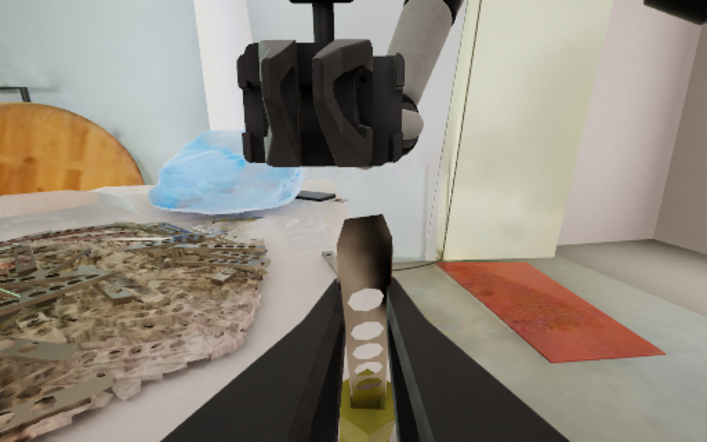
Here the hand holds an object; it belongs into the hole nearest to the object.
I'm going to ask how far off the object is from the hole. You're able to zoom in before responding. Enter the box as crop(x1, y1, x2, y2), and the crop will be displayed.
crop(290, 300, 430, 440)
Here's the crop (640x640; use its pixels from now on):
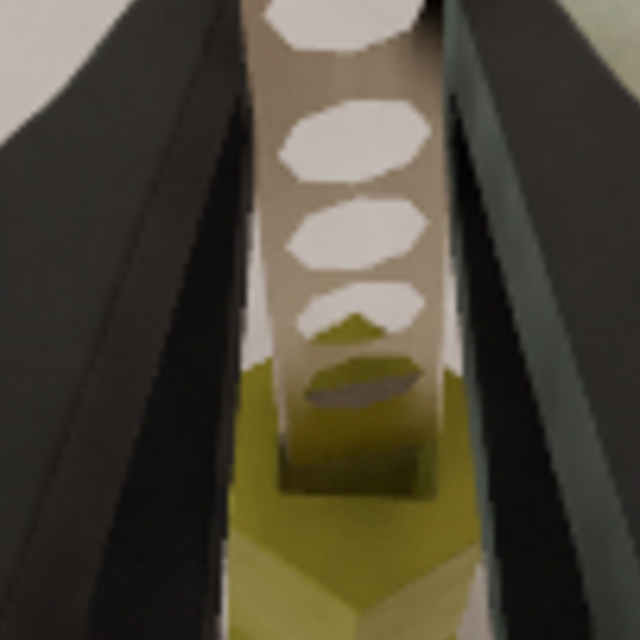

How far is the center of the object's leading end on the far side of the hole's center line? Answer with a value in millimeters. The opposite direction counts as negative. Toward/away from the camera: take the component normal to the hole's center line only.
+1.8

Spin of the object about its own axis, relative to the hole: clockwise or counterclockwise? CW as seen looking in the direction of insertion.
counterclockwise

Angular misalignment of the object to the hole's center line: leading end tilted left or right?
right

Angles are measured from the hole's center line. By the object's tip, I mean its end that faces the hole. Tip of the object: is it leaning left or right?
Right.

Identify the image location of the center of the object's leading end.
[357, 420]

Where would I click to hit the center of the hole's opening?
[357, 450]

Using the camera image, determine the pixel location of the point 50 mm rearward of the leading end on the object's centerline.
[346, 174]

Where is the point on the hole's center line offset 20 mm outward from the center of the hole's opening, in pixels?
[368, 371]

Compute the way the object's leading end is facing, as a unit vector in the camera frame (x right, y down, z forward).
[0.05, 0.78, 0.63]

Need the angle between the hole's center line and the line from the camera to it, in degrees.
21.6 deg

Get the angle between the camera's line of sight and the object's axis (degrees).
23.2 deg

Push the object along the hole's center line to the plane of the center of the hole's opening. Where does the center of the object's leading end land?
[356, 433]

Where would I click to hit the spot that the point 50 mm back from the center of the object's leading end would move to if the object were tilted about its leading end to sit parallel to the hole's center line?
[390, 183]
